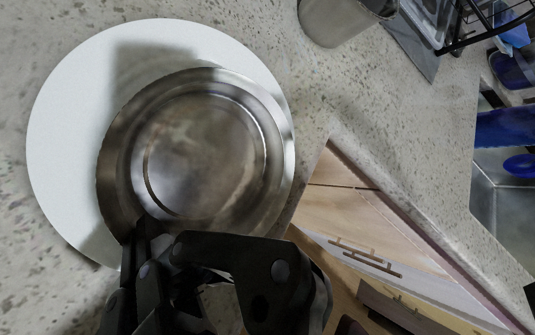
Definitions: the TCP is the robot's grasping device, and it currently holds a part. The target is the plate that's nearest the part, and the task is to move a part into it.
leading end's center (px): (206, 161)
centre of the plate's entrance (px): (198, 131)
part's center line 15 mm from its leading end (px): (213, 164)
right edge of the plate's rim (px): (291, 138)
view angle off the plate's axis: 16 degrees
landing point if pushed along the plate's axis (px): (202, 162)
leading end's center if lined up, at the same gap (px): (202, 127)
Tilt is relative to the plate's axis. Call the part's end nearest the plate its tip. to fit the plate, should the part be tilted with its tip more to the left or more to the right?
right
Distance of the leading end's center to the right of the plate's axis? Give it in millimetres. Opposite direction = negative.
+4.7
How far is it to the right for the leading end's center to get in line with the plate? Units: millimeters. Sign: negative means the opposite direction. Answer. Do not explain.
-4.7
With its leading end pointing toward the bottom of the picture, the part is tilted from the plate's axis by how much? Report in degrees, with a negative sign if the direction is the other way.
-11
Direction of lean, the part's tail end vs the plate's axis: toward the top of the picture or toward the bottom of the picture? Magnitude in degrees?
11 degrees down
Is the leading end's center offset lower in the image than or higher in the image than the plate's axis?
lower
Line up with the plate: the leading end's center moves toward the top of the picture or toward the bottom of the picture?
up
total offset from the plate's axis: 27.5 mm
